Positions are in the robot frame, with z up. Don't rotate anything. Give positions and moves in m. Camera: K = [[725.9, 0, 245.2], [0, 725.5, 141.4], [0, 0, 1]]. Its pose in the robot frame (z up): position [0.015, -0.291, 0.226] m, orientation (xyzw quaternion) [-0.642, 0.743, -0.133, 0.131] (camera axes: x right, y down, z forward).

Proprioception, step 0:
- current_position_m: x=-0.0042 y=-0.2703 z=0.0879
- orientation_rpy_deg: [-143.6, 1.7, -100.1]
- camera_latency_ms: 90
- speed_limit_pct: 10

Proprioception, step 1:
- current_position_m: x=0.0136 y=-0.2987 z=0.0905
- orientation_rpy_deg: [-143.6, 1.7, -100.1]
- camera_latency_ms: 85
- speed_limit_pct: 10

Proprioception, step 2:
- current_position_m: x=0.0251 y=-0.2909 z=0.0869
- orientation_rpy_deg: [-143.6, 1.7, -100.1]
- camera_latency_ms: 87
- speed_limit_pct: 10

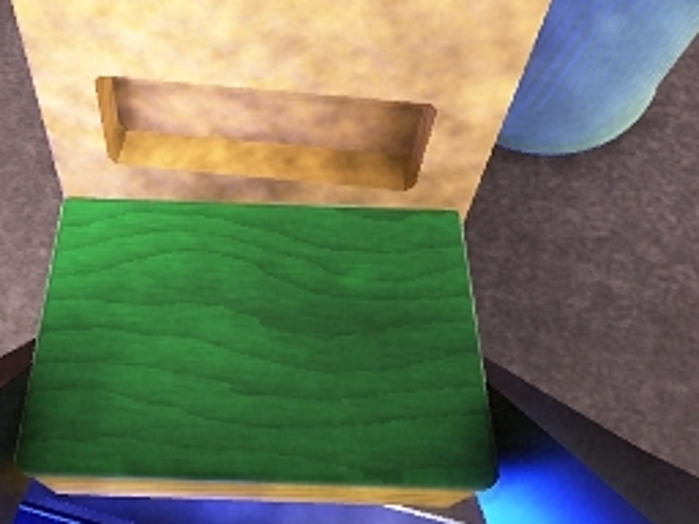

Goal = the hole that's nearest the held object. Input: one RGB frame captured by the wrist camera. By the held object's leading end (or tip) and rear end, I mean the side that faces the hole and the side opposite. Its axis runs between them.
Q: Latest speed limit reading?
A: 10%

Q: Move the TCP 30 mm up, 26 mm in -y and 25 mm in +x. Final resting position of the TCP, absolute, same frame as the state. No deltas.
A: x=0.0501 y=-0.3169 z=0.1169

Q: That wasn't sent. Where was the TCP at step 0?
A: x=-0.0042 y=-0.2703 z=0.0879

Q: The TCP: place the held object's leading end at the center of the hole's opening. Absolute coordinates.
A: x=0.0508 y=-0.2951 z=0.0719
